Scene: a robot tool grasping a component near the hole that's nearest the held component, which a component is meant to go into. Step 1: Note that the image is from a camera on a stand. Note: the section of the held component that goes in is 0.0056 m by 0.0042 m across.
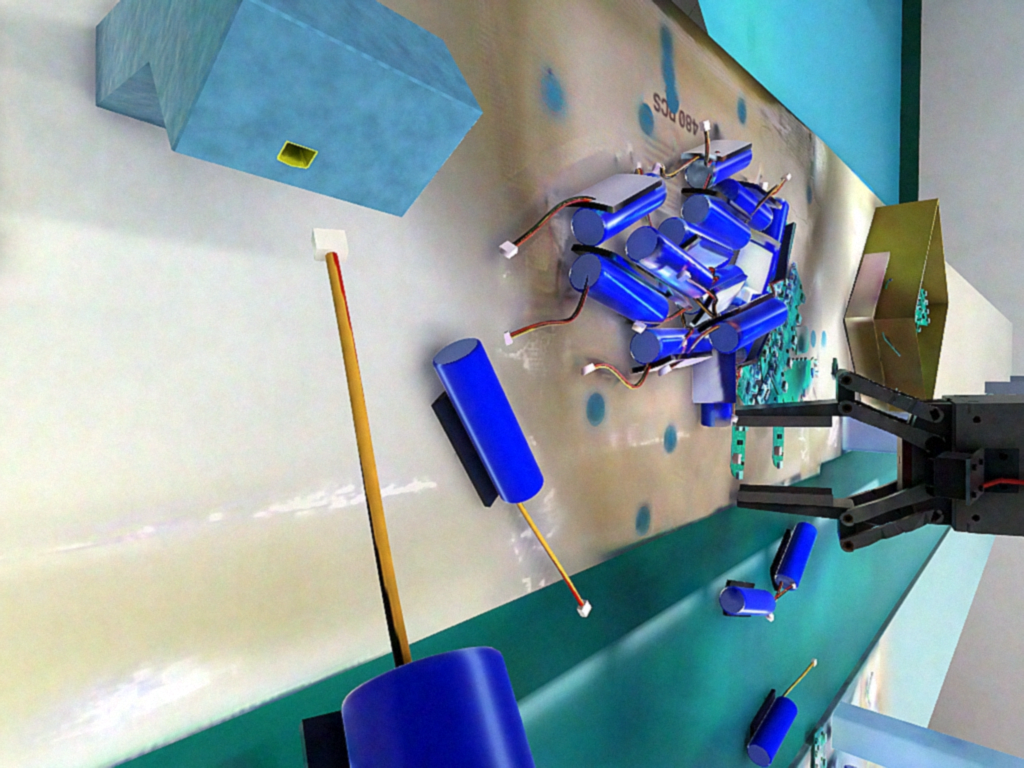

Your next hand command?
Swing the component's tail end 5° right and 8° away from the camera, pivoting on its leading end. Roll it 20° clockwise, as seen from its tail end. Move the component 6.3 mm away from the camera. Then guide it straight in.
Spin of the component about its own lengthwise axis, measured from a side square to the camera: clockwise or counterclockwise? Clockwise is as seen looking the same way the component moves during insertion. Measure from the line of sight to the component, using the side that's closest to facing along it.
clockwise
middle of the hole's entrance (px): (296, 156)
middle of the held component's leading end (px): (327, 235)
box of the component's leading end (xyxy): [310, 227, 344, 243]
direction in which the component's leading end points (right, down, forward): [-0.31, -0.79, 0.53]
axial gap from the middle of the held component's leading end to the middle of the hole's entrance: 28.1 mm
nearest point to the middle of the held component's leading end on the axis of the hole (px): (333, 257)
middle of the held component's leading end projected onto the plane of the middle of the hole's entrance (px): (289, 131)
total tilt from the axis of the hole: 9°
